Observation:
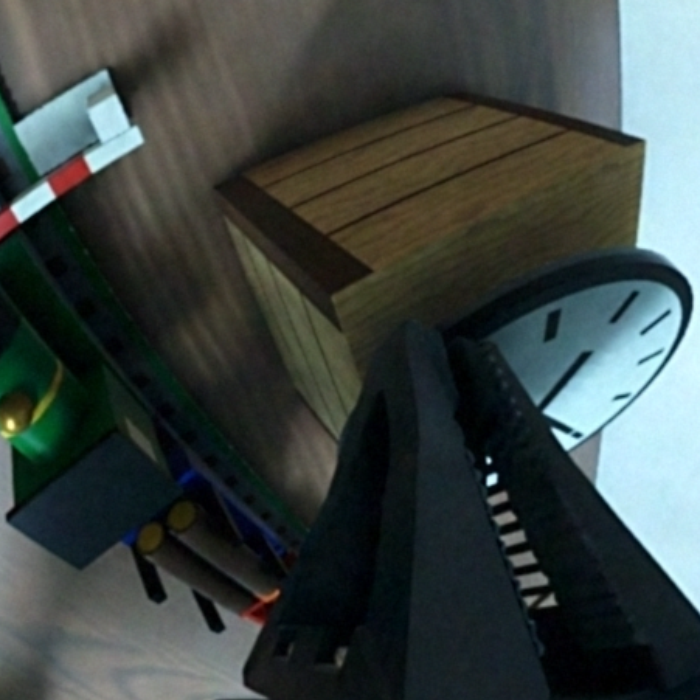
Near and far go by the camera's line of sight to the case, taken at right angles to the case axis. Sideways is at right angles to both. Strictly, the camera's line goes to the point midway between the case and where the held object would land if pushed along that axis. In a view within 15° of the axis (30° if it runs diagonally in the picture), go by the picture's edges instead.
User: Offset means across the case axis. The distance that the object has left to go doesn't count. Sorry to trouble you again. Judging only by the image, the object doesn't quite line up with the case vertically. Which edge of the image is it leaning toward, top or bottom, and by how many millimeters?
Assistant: Bottom, 14 mm
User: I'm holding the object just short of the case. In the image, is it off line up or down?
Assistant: down
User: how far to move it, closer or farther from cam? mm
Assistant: farther, 26 mm
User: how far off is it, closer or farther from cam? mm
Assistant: closer, 26 mm
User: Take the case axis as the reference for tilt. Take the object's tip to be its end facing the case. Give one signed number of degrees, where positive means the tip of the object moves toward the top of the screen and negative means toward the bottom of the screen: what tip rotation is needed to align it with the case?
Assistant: -20
